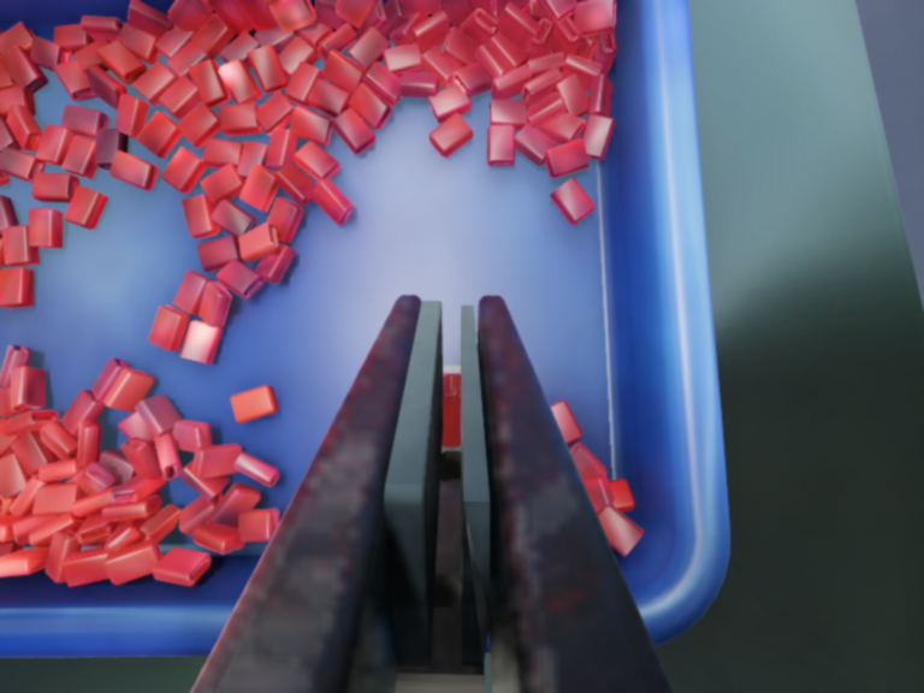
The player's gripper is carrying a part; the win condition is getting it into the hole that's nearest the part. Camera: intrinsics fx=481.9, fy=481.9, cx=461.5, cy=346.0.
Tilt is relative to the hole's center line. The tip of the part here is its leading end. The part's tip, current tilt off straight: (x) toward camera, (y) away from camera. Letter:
y
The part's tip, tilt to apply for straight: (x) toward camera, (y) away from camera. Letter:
x
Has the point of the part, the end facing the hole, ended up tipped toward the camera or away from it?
Away from it
